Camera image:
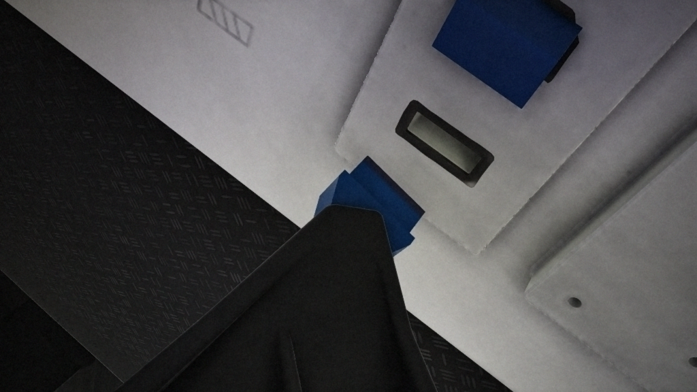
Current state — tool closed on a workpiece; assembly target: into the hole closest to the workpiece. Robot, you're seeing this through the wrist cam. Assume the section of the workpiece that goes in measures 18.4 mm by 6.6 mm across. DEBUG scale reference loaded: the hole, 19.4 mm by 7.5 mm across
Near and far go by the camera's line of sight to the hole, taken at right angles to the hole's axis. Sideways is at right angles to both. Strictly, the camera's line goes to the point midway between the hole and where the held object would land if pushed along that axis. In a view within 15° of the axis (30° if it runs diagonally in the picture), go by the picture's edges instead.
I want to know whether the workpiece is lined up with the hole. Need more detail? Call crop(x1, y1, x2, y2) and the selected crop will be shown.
crop(270, 70, 500, 300)
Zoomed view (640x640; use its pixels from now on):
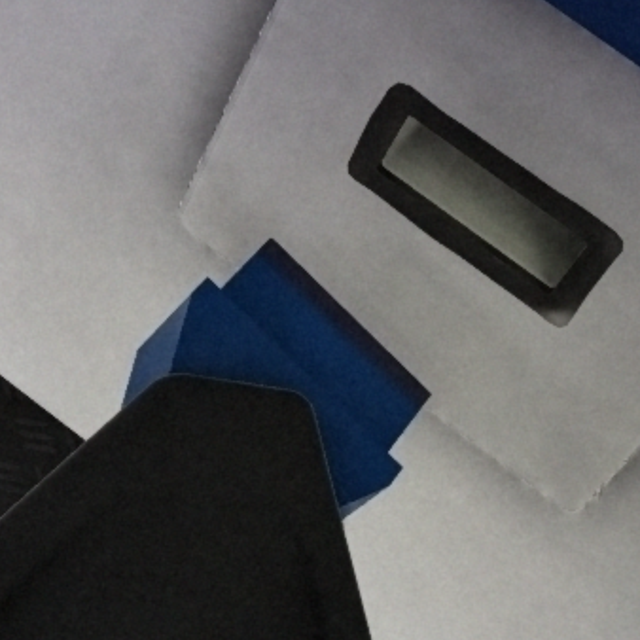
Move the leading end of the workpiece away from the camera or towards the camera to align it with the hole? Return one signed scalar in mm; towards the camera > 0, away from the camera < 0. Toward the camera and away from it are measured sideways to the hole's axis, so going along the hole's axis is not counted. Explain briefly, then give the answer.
Leading end at (330, 334), hole at (479, 205)
Gap along the axis ≈ 19.6 mm
Pushed straight in, it lands at (433, 216)
Its miss has a component of 38.2 px away from the camera
Scale that way ≈ 8.64 px/mm
Offset = 38.2 / 8.64 = 4.4 mm
Final answer: 4.4
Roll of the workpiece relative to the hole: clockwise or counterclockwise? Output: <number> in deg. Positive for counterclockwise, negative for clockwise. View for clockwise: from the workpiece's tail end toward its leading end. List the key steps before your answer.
Across its leading end, its midline runs from (251, 256) to (409, 411)
Matched to the hole, that would run from (242, 269) to (420, 400)
So it's rolled about 12° clockwise
Final answer: -12
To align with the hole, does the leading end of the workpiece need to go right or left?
Right
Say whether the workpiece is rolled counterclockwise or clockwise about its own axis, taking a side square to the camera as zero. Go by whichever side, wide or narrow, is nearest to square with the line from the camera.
Clockwise
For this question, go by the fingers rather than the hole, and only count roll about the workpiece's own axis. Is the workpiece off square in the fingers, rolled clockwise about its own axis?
Yes
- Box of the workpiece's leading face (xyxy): [232, 236, 432, 428]
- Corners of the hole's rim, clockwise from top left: (407, 112), (590, 243), (549, 296), (374, 169)
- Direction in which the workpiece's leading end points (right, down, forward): [0.51, -0.55, 0.67]
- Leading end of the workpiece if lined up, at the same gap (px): (378, 324)
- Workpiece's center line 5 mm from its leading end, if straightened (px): (301, 367)
